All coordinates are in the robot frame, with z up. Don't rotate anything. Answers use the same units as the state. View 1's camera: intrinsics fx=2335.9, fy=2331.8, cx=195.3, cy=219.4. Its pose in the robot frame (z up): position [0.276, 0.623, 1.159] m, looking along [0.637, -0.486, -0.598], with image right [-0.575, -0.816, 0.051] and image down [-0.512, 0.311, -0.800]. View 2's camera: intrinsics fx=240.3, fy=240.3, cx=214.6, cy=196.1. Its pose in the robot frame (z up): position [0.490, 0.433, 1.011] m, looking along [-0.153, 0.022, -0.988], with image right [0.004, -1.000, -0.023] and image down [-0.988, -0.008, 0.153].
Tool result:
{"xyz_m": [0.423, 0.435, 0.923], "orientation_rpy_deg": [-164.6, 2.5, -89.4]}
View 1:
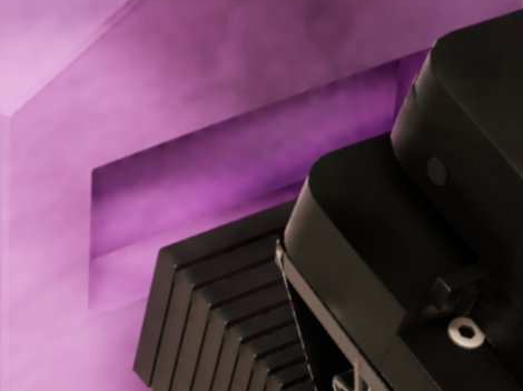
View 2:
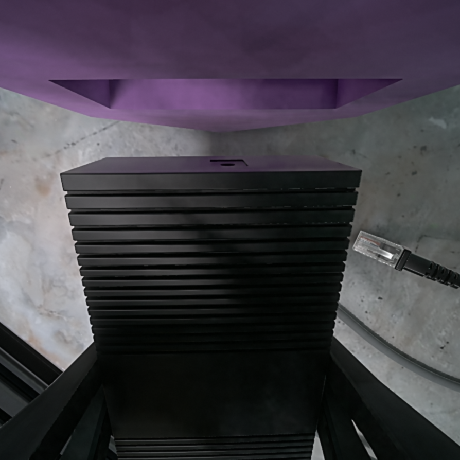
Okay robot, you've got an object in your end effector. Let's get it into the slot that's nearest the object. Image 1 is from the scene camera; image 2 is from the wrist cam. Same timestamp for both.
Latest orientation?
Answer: [-164.6, 2.5, -89.4]
